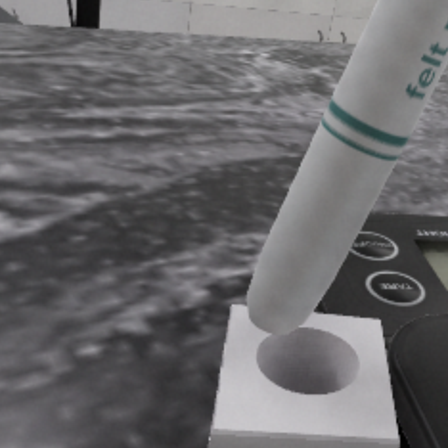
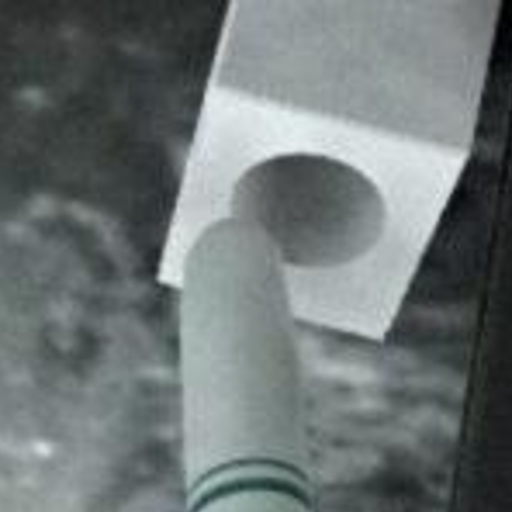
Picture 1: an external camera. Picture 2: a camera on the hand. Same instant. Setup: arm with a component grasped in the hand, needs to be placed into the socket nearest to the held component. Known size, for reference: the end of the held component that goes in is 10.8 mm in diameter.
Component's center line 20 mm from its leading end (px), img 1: (329, 202)
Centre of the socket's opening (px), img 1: (309, 359)

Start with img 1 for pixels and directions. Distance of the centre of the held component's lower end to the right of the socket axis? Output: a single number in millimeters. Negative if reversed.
-6

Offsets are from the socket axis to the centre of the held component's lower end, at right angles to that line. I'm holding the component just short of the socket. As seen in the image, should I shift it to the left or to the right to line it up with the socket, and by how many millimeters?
To the right, 6 mm

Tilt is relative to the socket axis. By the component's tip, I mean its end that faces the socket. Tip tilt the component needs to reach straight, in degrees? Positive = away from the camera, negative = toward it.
+5°

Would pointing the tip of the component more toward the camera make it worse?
Yes
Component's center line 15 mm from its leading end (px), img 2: (239, 363)
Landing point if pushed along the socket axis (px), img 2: (241, 193)
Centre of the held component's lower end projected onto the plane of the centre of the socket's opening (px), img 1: (263, 354)
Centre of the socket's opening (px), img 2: (307, 212)
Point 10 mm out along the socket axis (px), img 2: (287, 295)
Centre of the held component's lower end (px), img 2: (230, 236)
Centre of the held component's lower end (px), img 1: (268, 324)
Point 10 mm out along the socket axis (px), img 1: (321, 301)
